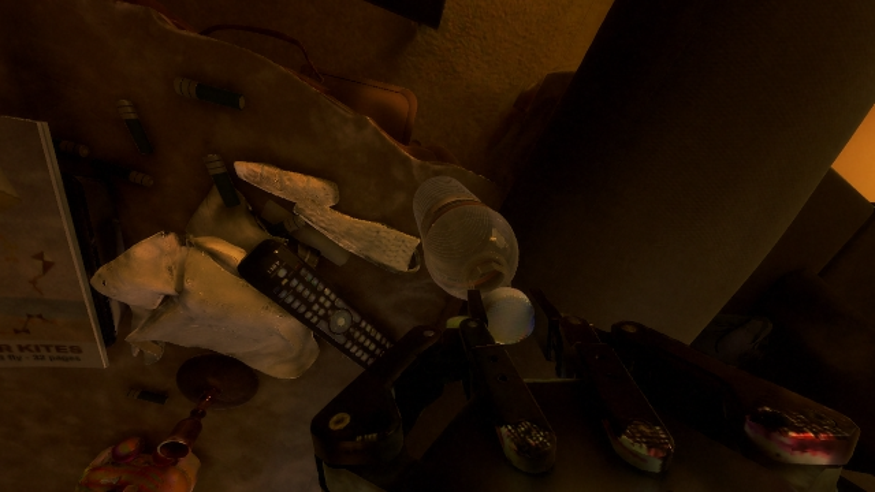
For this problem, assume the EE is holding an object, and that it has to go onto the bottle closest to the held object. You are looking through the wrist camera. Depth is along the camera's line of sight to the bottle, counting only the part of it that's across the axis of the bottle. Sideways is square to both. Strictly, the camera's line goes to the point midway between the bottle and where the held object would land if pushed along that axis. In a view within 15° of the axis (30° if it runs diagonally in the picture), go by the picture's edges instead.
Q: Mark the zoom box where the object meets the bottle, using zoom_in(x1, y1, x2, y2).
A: zoom_in(430, 240, 570, 380)
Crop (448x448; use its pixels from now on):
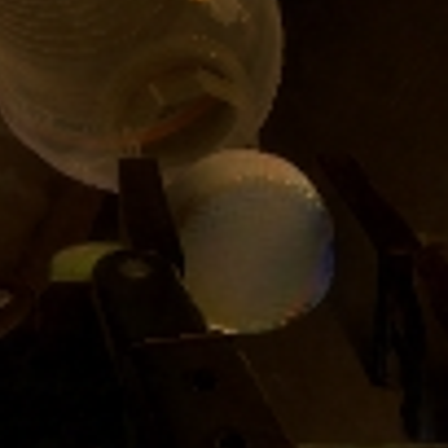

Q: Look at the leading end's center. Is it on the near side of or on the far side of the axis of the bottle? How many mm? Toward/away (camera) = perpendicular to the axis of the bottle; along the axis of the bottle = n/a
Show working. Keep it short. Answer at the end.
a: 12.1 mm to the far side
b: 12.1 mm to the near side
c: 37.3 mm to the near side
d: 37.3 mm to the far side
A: Leading end at [238, 228], bottle at [196, 146]
Gap along the axis ≈ 9.6 mm
Pushed straight on, it lands at [219, 197]
Its miss has a component of 55.6 px to the far side
Scale that way ≈ 4.61 px/mm
Offset = 55.6 / 4.61 = 12.1 mm
Answer: a

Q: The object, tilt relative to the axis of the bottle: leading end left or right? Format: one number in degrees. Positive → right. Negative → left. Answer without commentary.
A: 4

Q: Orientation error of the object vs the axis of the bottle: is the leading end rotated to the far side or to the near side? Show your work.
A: If it were straight, the object would be seen about 41° from end-on
It's seen about 29° from end-on
Its rear end leans 41 - 29 = 12° to the near side, so its leading end points to the far side
Answer: Far side

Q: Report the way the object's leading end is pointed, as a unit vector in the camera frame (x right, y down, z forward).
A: [0.02, -0.26, 0.97]

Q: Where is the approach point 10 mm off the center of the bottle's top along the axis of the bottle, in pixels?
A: [215, 176]
